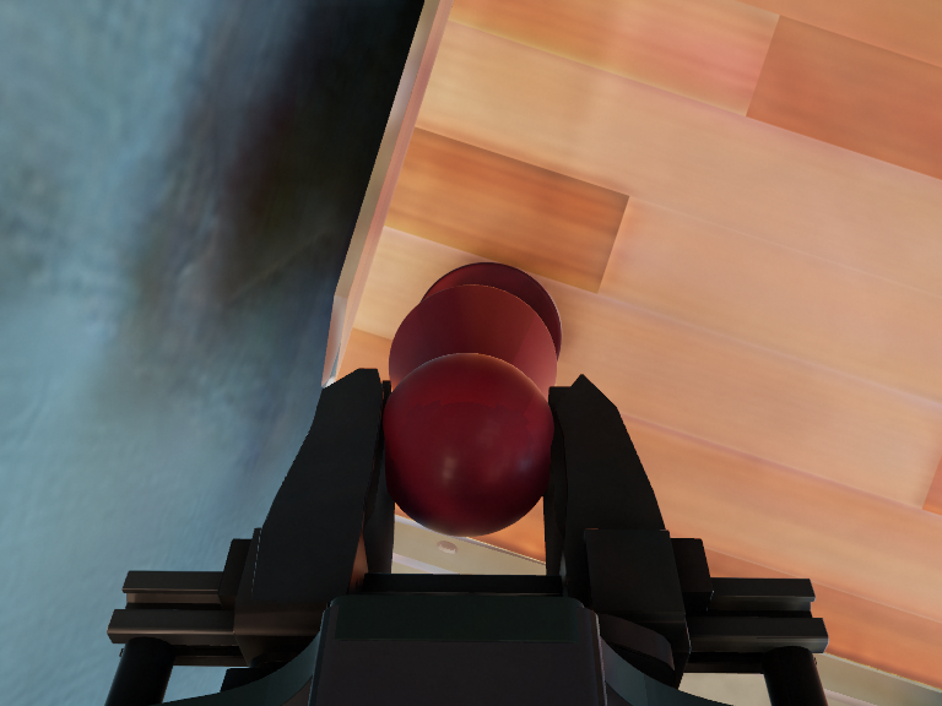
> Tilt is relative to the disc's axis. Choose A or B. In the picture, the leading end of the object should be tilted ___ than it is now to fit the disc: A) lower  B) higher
A

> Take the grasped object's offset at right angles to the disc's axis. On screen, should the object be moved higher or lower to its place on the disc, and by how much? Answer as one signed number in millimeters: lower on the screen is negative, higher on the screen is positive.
+5.3 mm

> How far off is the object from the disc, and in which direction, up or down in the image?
5.3 mm down

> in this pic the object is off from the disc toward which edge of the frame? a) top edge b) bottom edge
b

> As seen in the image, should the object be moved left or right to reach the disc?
Right
